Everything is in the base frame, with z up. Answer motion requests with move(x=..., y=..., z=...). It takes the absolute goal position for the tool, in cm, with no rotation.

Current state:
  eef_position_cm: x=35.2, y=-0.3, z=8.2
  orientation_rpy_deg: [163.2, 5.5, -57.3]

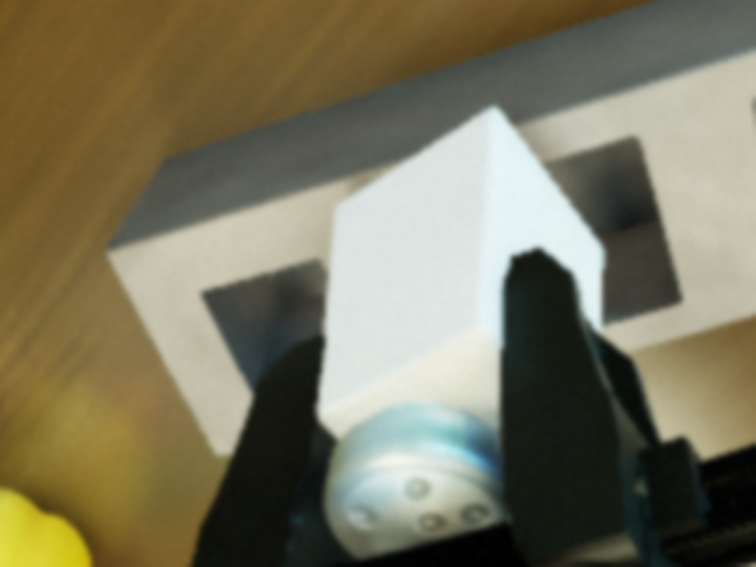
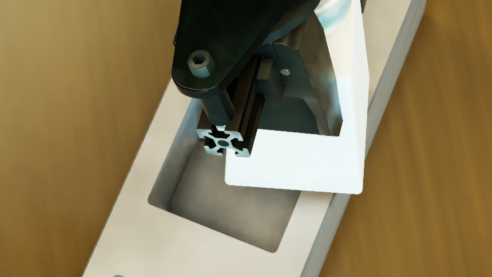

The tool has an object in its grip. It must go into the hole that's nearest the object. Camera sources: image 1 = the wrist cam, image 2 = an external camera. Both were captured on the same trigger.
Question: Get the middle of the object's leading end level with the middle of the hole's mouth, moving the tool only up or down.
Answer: move(x=35.2, y=-0.3, z=7.9)
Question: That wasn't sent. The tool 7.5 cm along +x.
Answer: move(x=42.7, y=-0.3, z=8.2)
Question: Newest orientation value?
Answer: [163.2, 5.5, -57.3]
